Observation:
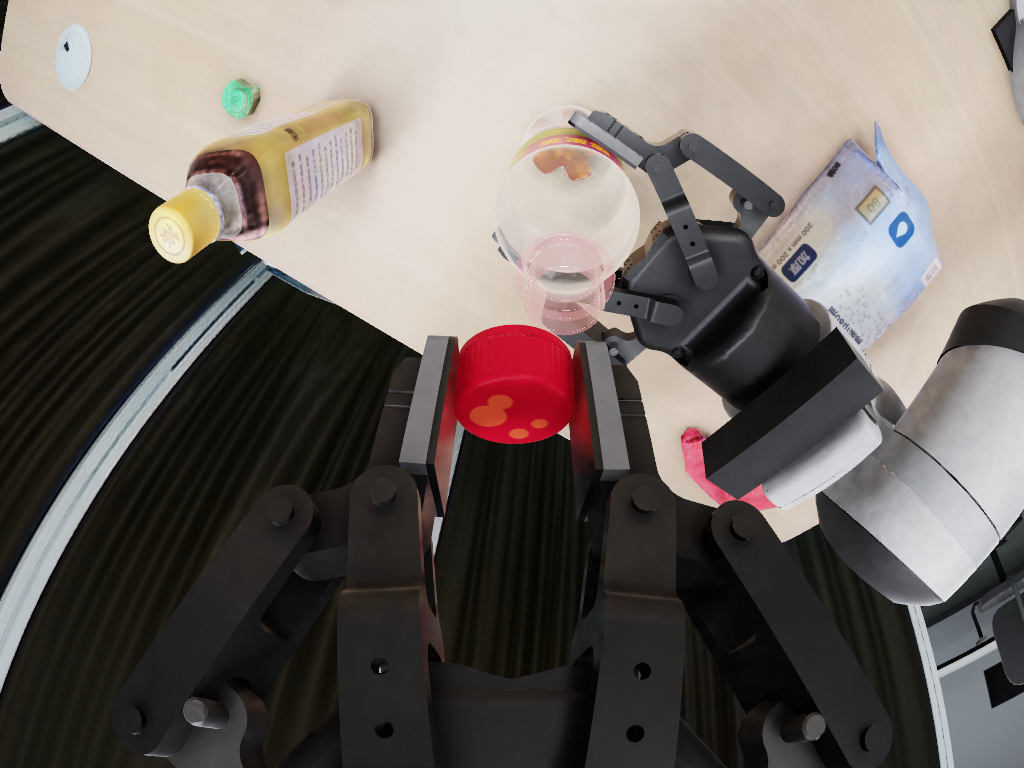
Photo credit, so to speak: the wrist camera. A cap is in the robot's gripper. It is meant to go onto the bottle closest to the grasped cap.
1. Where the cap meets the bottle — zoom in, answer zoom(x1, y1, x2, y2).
zoom(340, 210, 610, 480)
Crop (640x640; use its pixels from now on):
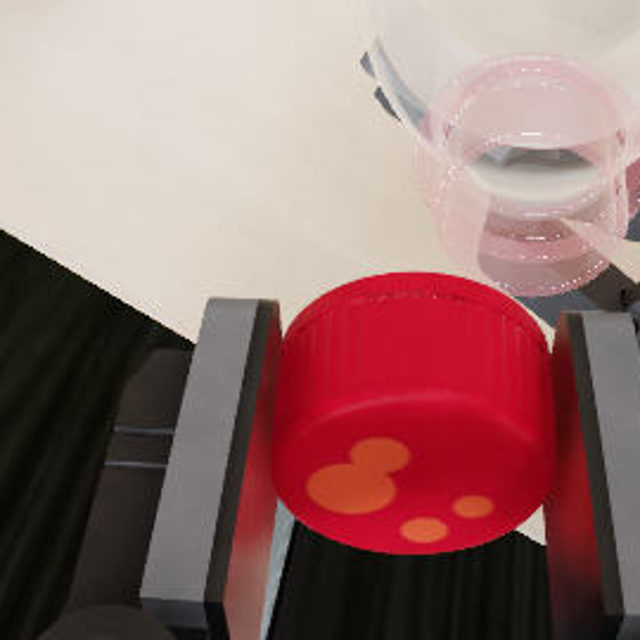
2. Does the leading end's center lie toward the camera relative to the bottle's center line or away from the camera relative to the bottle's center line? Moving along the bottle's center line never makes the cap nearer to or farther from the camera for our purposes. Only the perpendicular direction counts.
Away
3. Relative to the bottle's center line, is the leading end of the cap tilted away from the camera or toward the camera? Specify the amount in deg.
Toward, 10.4 degrees
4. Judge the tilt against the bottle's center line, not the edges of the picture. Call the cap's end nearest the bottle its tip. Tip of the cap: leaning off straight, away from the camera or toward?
Toward
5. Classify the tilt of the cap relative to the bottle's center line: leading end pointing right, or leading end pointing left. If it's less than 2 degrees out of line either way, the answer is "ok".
Left
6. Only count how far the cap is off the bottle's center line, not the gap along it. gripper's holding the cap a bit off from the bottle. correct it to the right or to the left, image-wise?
to the right
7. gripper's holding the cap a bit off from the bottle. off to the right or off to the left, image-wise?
to the left
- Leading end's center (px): (414, 366)
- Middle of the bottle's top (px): (530, 219)
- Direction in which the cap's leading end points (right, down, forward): [0.01, -0.79, 0.62]
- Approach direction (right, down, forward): [0.09, -0.66, 0.75]
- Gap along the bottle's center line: 27.6 mm
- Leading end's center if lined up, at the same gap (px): (529, 354)
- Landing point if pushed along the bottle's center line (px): (433, 231)
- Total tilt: 11.6 degrees
